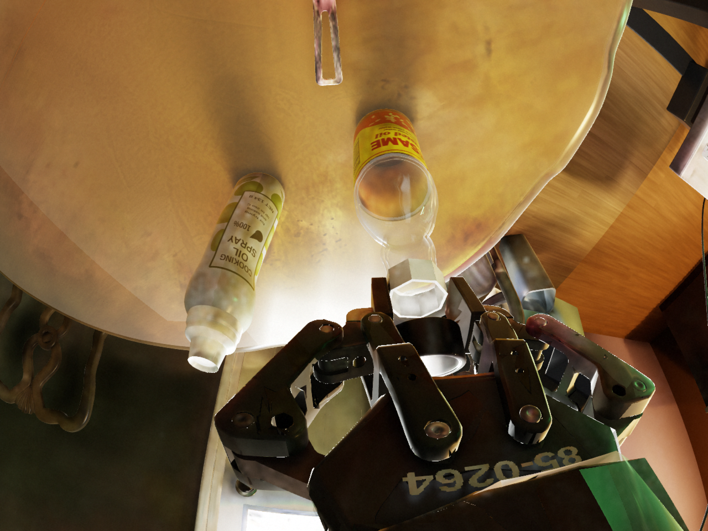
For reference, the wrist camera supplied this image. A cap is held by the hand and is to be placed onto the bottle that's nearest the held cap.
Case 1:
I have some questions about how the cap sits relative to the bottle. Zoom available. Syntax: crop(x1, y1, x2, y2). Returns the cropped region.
crop(350, 260, 480, 390)
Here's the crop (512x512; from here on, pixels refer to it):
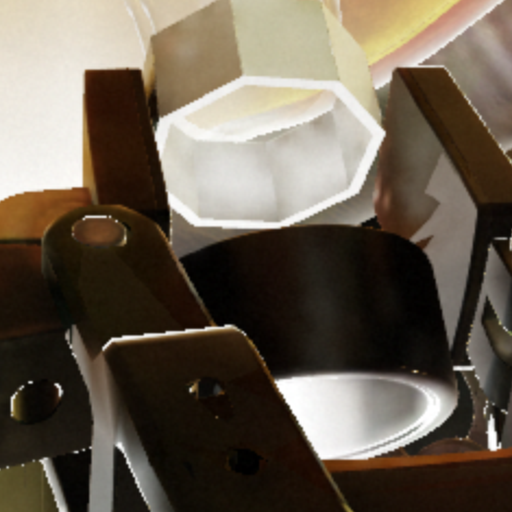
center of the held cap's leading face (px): (284, 291)
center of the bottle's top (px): (264, 157)
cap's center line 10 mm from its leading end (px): (294, 370)
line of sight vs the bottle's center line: 50.9 degrees
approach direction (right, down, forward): [0.00, -0.70, 0.72]
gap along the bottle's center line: 17.4 mm
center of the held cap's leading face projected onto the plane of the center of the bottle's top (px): (266, 175)
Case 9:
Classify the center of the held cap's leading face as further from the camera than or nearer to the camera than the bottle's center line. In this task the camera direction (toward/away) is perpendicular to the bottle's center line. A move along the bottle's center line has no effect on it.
further
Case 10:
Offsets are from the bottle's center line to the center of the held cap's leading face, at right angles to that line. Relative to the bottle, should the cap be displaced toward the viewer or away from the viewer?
Toward the viewer
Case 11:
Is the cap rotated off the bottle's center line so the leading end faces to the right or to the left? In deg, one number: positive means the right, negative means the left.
1.2
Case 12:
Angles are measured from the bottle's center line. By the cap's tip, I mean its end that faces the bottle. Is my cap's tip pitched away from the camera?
No.
